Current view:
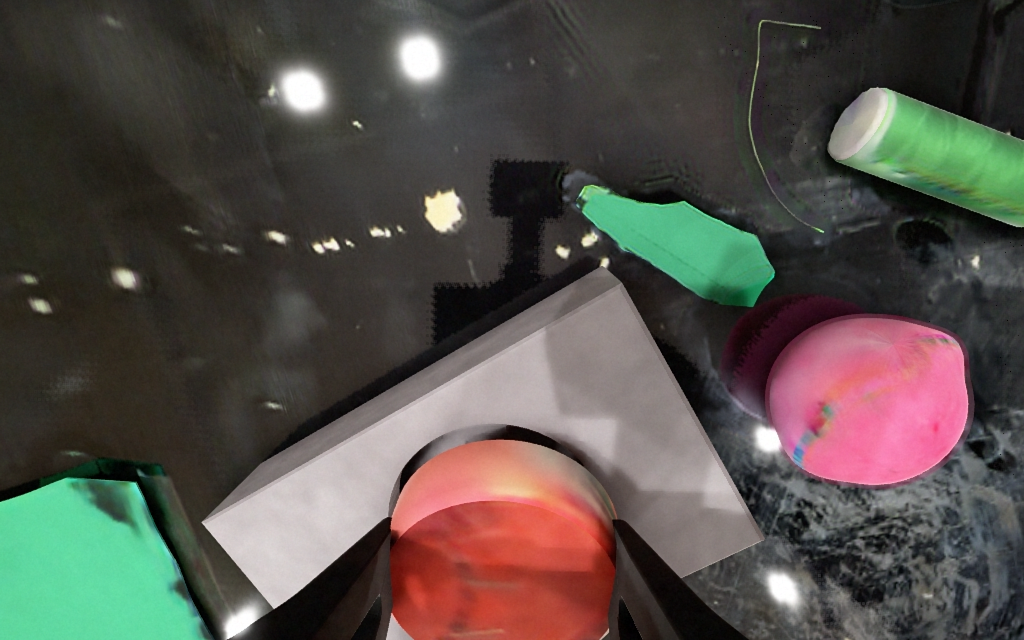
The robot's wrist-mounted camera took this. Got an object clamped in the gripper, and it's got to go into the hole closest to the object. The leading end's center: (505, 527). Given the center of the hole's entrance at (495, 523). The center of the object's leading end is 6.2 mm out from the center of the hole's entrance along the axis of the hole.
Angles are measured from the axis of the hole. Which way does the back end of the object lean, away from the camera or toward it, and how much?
Away from the camera, 8 degrees.
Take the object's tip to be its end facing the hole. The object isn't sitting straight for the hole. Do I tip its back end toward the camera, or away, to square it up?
Toward
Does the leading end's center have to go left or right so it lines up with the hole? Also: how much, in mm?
Left, 2.6 mm
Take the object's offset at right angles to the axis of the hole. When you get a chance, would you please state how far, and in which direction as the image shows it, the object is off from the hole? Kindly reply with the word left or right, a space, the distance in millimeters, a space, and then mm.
right 2.6 mm
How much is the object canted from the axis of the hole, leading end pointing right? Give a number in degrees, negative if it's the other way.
1
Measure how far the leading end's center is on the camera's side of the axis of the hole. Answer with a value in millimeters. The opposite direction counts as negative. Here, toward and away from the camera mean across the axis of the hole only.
3.8
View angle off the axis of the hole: 36°
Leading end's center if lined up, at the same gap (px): (493, 539)
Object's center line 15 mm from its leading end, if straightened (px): (502, 573)
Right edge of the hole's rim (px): (603, 532)
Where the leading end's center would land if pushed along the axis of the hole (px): (506, 511)
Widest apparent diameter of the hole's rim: 216 px
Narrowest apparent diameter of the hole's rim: 188 px
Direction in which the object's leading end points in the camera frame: [0.05, -0.37, 0.93]
